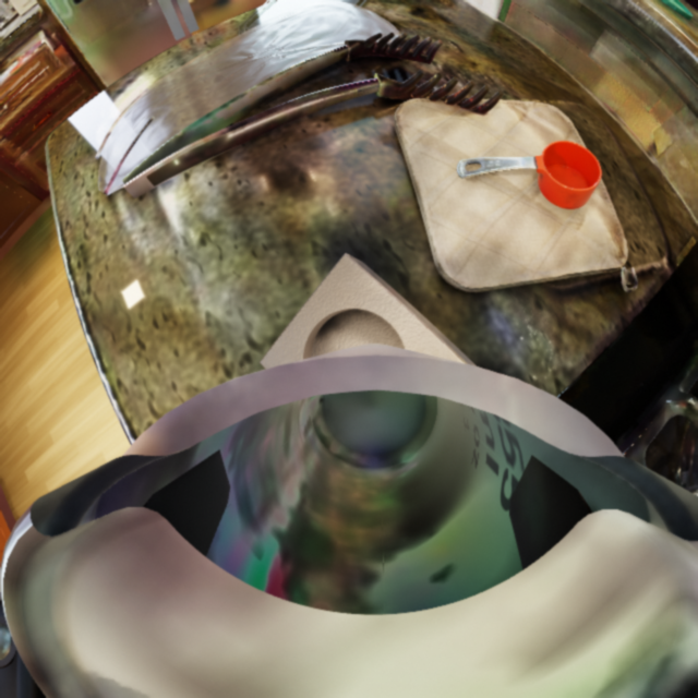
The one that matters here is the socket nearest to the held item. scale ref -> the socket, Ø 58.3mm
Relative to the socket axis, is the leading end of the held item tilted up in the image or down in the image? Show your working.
Leading end at (373, 405)
50 mm back along its center line: (373, 432)
If it were straight, that would be at (338, 442)
The difference has a component of 11.6 px up in the image
At about 2.82 px/mm, that's 11.6 / 2.82 = 4.1 mm
Its back end leans asin(4.1 / 50) = 5° that way, so its leading end points down in the image
So: down
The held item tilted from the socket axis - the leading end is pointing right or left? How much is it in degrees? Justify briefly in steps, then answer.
Leading end at (373, 405)
50 mm back along its center line: (373, 432)
If it were straight, that would be at (338, 442)
The difference has a component of 34.0 px right
At about 2.92 px/mm, that's 34.0 / 2.92 = 11.6 mm
Its back end leans asin(11.6 / 50) = 13° that way, so its leading end points left
So: left, 13 degrees
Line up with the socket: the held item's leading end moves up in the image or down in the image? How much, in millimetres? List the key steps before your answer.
Leading end at (373, 405), socket at (352, 363)
Gap along the axis ≈ 23.8 mm
Pushed straight in, it lands at (384, 394)
Its miss has a component of 29.1 px down in the image
Scale that way ≈ 1.85 px/mm
Offset = 29.1 / 1.85 = 15.7 mm
So: up, 15.7 mm
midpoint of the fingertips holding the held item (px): (376, 456)
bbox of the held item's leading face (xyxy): [320, 351, 427, 456]
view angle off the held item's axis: 10 degrees
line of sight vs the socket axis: 19 degrees
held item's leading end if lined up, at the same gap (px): (338, 370)
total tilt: 14 degrees
